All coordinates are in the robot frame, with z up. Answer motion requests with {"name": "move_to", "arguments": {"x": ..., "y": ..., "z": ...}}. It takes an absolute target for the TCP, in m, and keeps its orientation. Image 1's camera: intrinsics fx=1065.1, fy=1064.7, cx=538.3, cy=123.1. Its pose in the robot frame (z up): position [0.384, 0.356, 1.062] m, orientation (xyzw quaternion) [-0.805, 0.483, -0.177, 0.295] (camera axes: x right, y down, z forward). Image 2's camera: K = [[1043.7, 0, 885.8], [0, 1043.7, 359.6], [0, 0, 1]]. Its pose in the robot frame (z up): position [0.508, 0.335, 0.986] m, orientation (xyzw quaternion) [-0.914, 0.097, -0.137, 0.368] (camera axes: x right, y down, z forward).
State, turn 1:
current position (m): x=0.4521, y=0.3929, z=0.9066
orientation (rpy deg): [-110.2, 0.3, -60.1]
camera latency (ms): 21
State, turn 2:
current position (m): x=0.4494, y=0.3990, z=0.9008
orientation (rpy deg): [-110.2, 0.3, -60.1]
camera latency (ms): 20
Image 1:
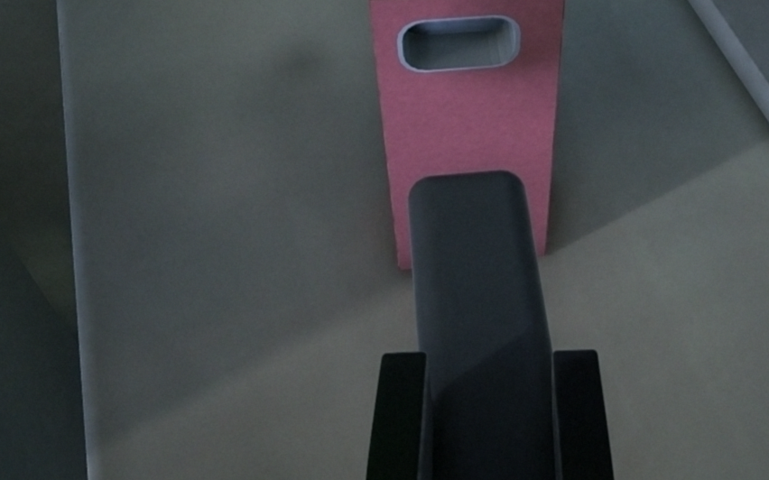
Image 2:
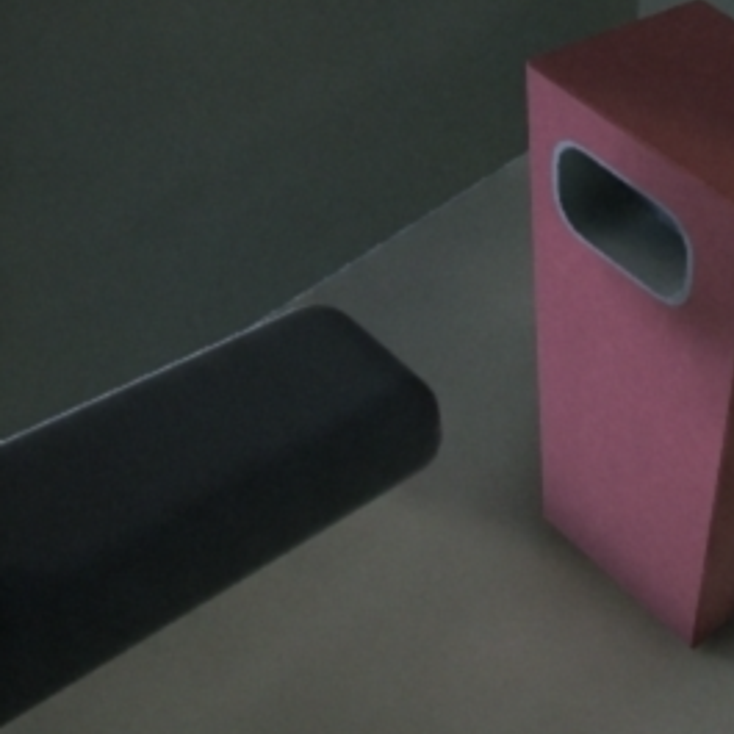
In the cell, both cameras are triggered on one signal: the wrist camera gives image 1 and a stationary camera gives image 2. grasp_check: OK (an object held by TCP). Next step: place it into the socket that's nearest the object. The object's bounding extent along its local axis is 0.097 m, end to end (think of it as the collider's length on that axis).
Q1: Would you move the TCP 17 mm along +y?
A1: {"name": "move_to", "arguments": {"x": 0.4494, "y": 0.4160, "z": 0.9008}}

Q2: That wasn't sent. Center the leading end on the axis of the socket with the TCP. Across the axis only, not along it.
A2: {"name": "move_to", "arguments": {"x": 0.4507, "y": 0.3972, "z": 0.9078}}

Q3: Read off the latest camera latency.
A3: 20 ms

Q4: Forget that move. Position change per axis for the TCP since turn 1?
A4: x=-0.0027, y=0.0061, z=-0.0058
